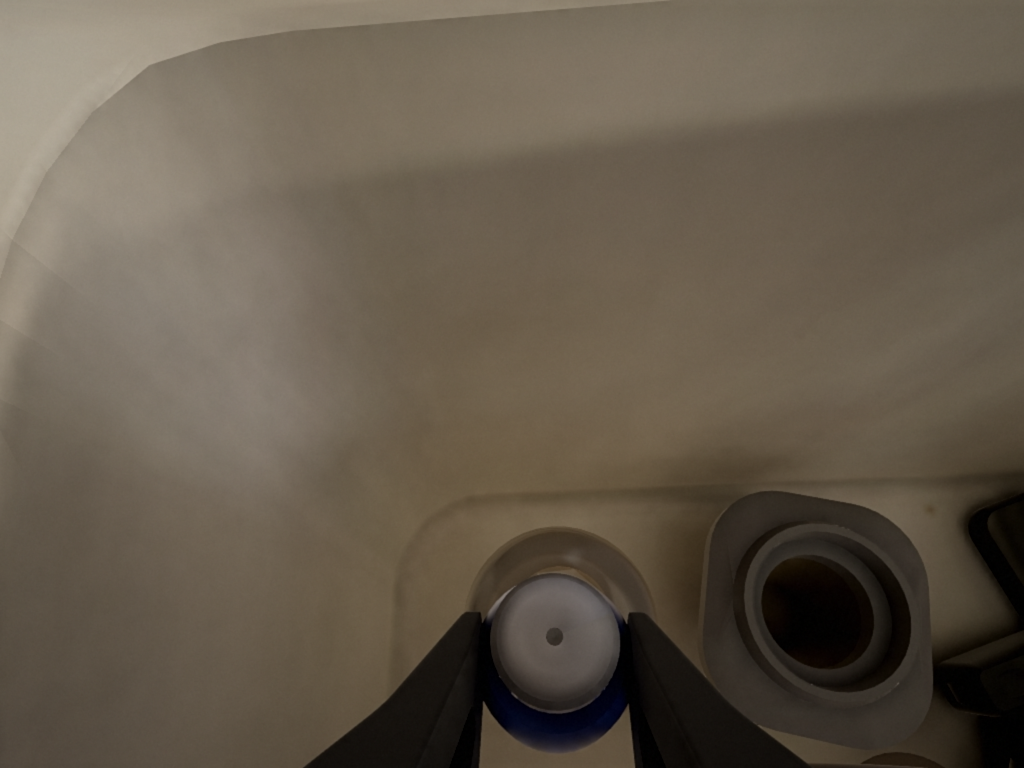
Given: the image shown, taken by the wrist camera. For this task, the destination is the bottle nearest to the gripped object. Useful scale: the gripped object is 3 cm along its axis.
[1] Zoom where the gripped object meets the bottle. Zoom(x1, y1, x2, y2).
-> zoom(350, 418, 700, 768)
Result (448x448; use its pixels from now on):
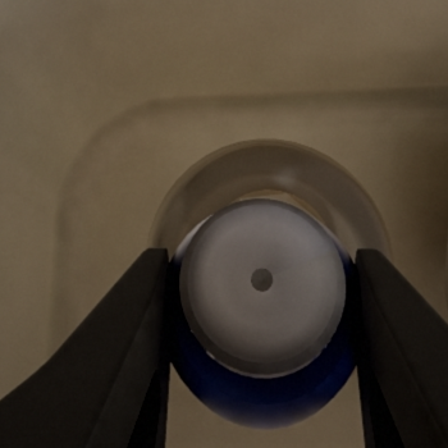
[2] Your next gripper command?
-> Tilt the gripped object's top 10° toward the bottom of the picture, pivoting on its bottom. Shift the gripped object 1.7 mm to the right and 9.8 mm toward the top of the picture. Then guide it straight on.
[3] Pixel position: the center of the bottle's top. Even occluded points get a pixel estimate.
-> (270, 254)
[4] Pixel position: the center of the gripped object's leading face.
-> (262, 321)
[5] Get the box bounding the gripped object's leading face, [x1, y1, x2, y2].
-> [170, 226, 356, 429]
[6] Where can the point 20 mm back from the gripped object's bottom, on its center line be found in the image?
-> (262, 296)
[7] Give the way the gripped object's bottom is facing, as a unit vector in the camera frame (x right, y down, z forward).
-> [0.06, 0.53, 0.84]
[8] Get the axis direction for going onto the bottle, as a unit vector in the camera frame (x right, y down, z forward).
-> [0.06, 0.39, 0.92]
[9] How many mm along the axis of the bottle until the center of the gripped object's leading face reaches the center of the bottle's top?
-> Unclear when looking along the axis: about 16 to 31 mm. A side view would settle it.
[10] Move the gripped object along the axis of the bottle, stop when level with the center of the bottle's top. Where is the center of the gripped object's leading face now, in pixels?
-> (262, 317)
